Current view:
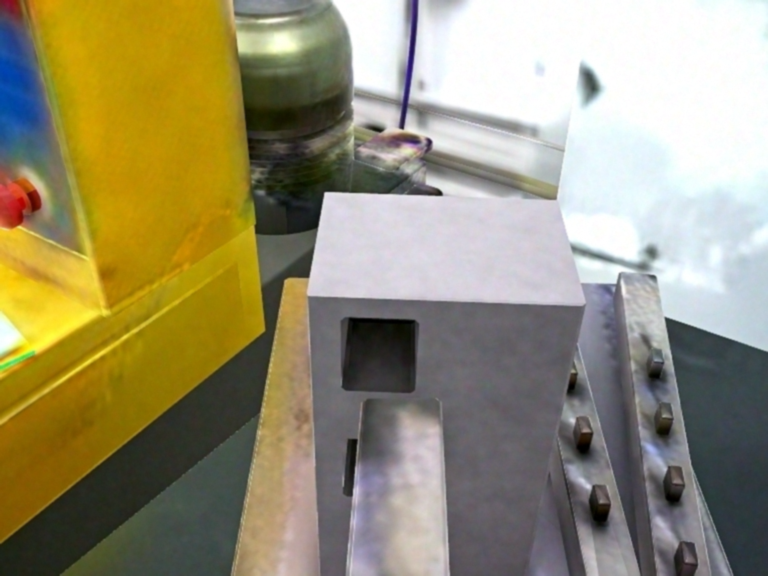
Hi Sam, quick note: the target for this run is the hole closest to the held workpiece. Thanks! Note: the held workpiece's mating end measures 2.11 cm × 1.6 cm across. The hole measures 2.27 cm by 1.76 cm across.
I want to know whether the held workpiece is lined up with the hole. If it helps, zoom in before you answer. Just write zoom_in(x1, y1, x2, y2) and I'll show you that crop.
zoom_in(180, 106, 650, 576)
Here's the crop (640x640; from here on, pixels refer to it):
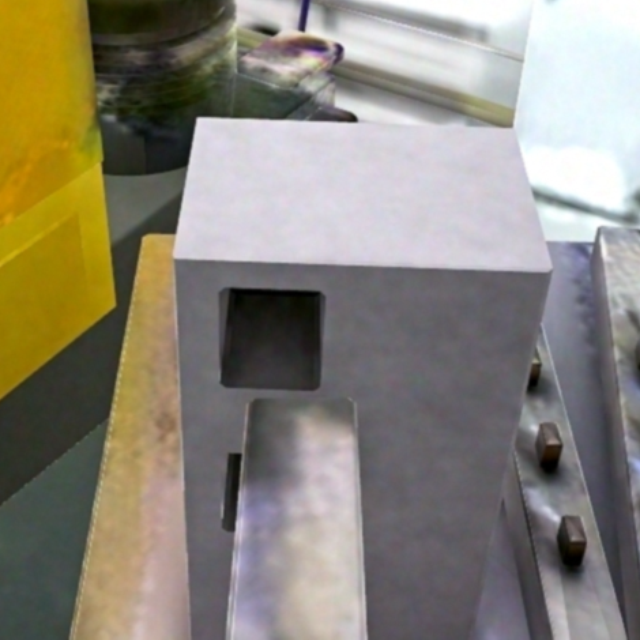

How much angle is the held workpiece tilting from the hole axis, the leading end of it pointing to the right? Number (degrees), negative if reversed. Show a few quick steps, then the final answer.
Leading end at (303, 449)
30 mm back along its center line: (300, 604)
If it were straight, that would be at (300, 621)
The difference has a component of 0.9 px to the left
At about 7.77 px/mm, that's 0.9 / 7.77 = 0.1 mm
Its back end leans asin(0.1 / 30) = 0° that way
=> 0

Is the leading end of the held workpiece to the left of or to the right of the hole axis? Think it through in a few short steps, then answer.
Leading end at (303, 449), hole at (271, 341)
Gap along the axis ≈ 24.7 mm
Pushed straight in, it lands at (305, 340)
Its miss has a component of 34.1 px to the right
Scale that way ≈ 5.9 px/mm
Offset = 34.1 / 5.9 = 5.8 mm
=> right

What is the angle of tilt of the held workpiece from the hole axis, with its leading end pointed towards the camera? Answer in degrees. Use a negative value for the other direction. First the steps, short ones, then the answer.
Leading end at (303, 449)
30 mm back along its center line: (300, 604)
If it were straight, that would be at (300, 621)
The difference has a component of 16.2 px nearer to the camera
At about 4.66 px/mm, that's 16.2 / 4.66 = 3.5 mm
Its back end leans asin(3.5 / 30) = 7° that way, so its leading end points further from the camera
=> -7

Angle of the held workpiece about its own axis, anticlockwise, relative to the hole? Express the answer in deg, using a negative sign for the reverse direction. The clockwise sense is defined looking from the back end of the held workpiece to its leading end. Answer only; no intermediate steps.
4

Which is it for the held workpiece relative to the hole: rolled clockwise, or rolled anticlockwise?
anticlockwise

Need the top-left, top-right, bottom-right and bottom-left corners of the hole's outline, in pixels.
(218, 287), (326, 291), (320, 391), (219, 387)
